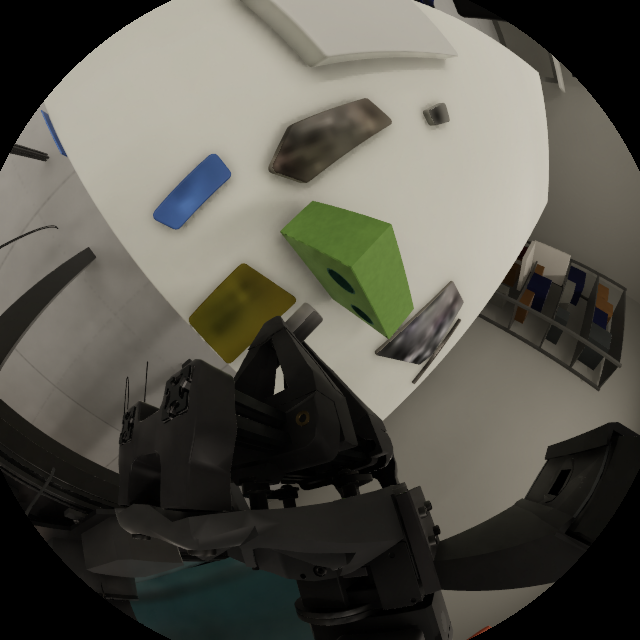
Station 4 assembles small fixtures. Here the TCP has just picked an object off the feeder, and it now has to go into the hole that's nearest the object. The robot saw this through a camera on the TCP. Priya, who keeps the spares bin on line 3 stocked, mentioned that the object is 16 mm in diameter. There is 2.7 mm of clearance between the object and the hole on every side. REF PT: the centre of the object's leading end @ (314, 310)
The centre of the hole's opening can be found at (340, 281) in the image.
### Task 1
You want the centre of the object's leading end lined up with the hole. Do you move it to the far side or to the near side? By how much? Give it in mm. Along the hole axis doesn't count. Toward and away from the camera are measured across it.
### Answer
Unclear from this view: somewhere between 3 mm to the near side and 9 mm to the far side. A closer look or another angle would help.
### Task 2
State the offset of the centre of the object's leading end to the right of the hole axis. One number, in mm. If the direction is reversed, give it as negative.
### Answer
0
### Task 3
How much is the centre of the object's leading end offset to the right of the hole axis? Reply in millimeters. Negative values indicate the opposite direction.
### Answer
0
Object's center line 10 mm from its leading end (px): (303, 321)
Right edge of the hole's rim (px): (353, 292)
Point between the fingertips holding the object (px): (285, 332)
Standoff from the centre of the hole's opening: 25 mm
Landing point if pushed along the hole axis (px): (341, 281)
